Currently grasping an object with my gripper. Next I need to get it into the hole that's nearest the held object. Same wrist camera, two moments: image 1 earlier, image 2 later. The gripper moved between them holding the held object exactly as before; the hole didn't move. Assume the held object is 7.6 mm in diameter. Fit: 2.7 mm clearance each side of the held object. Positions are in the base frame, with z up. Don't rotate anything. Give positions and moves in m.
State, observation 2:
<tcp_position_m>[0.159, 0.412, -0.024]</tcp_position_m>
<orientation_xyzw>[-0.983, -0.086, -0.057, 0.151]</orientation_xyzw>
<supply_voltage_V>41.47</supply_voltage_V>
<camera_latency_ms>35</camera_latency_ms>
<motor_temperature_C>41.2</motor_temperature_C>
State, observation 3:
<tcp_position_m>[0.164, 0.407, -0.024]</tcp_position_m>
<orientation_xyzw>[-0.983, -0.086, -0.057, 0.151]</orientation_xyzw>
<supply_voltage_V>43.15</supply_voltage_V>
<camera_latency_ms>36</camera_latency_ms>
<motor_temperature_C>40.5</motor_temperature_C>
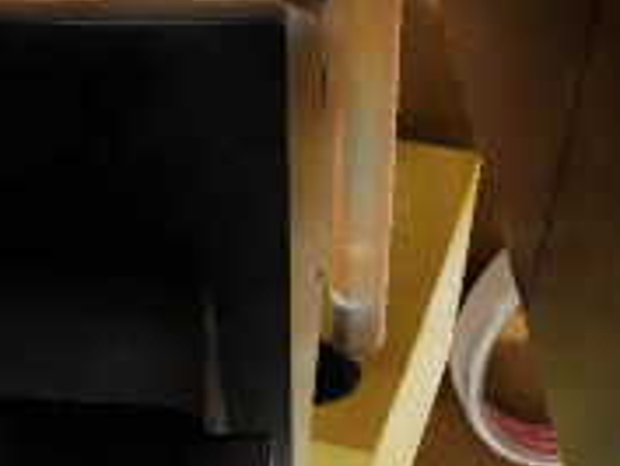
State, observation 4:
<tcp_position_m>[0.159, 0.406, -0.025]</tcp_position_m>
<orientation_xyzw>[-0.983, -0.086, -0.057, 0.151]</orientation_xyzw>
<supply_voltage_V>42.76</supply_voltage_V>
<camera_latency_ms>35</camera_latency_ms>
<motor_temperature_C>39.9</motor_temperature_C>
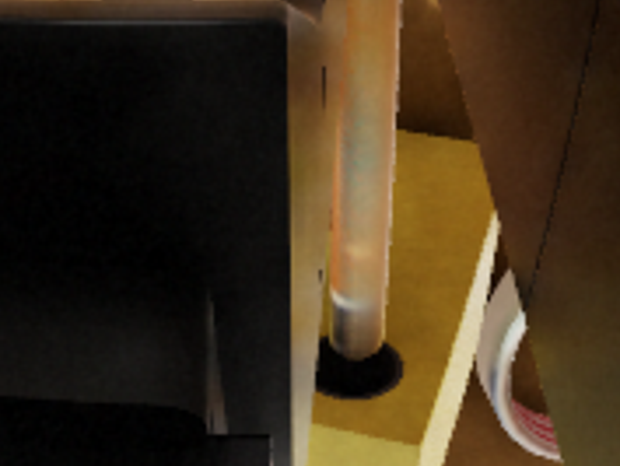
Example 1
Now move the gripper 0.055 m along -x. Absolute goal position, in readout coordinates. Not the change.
[0.104, 0.406, -0.025]
